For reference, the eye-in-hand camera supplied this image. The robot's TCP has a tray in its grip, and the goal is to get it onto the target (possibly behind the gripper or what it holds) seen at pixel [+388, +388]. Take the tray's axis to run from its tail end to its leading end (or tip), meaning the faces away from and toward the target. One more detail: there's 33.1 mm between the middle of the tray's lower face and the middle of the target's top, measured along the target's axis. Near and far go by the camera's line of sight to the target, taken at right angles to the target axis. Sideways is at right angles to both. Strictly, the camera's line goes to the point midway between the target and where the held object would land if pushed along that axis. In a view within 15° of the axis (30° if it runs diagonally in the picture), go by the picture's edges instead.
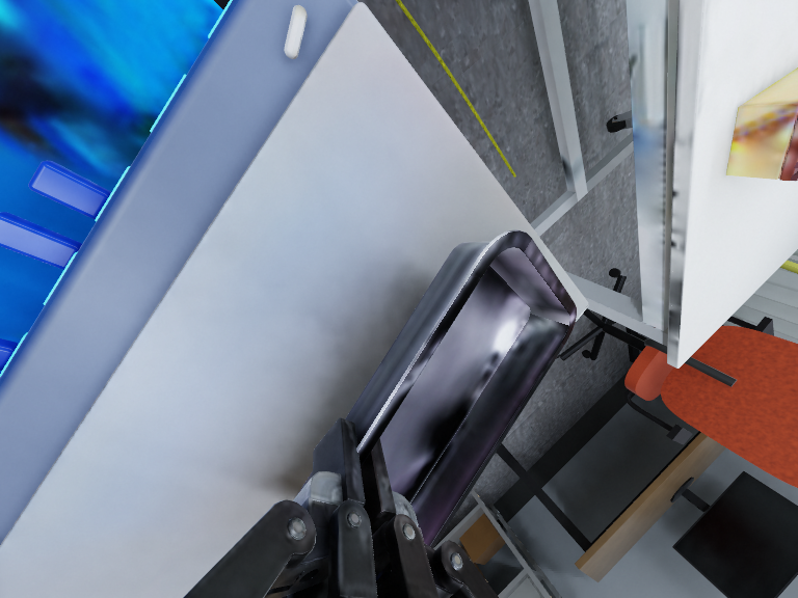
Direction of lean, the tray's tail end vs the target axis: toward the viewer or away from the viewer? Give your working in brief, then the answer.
Leading end at (400, 436)
20 mm back along its center line: (422, 462)
If it were straight, that would be at (417, 465)
The difference has a component of 1.3 px away from the viewer
At about 1.02 px/mm, that's 1.3 / 1.02 = 1.3 mm
Its tail end leans asin(1.3 / 20) = 4° that way, so its leading end points toward the viewer
So: Away

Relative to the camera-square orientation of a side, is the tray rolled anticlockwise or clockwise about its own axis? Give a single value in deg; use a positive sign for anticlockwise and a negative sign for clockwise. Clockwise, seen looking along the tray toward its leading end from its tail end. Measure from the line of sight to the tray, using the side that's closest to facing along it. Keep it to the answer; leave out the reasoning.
24

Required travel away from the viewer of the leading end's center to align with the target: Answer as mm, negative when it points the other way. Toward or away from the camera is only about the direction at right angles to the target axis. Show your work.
Leading end at (400, 436), target at (388, 388)
Gap along the axis ≈ 33.1 mm
Pushed straight on, it lands at (377, 398)
Its miss has a component of 1.5 px away from the viewer
Scale that way ≈ 1.04 px/mm
Offset = 1.5 / 1.04 = 1.4 mm
So: -1.4

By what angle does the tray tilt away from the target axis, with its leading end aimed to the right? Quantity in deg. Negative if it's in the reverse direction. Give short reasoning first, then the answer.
Leading end at (400, 436)
20 mm back along its center line: (422, 462)
If it were straight, that would be at (417, 465)
The difference has a component of 5.4 px to the right
At about 1.97 px/mm, that's 5.4 / 1.97 = 2.7 mm
Its tail end leans asin(2.7 / 20) = 8° that way, so its leading end points to the left
So: -8

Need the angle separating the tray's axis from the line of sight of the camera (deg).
59°

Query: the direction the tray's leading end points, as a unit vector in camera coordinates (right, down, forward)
[-0.58, -0.38, 0.72]

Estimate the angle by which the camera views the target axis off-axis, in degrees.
48°

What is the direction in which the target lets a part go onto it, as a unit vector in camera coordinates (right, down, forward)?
[-0.45, -0.41, 0.79]
